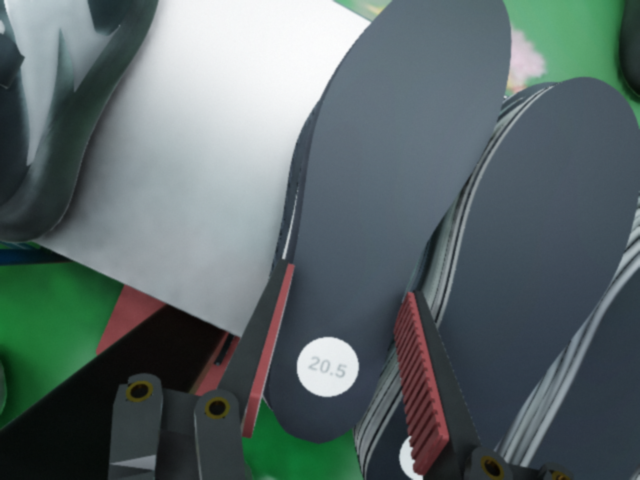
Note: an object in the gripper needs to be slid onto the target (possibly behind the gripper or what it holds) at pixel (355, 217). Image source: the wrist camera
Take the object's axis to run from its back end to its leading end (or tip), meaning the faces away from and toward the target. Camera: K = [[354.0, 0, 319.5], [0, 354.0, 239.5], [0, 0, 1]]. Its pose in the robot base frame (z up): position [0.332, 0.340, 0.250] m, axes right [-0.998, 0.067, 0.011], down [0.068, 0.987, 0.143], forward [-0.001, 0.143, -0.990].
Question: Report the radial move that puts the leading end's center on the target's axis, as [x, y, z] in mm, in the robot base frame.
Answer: [3.7, -0.4, 0.0]
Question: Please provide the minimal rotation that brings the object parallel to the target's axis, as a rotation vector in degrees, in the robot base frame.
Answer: [-2, 0, 0]
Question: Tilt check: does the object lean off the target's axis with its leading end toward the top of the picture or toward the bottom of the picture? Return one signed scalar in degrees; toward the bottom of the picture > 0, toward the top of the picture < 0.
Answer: +2
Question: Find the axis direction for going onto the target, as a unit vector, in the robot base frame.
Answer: [0.00, 0.00, -1.00]
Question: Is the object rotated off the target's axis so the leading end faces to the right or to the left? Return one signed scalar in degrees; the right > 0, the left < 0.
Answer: 0
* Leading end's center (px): (364, 218)
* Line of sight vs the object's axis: 8°
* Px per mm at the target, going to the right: 2.1
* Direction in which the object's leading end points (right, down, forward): [-0.01, -0.12, 0.99]
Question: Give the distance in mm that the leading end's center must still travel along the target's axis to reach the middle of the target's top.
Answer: Can't tell exactly from nearly end-on: roughly 1 to 20 mm. A side view would help.
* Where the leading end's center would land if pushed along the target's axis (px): (363, 217)
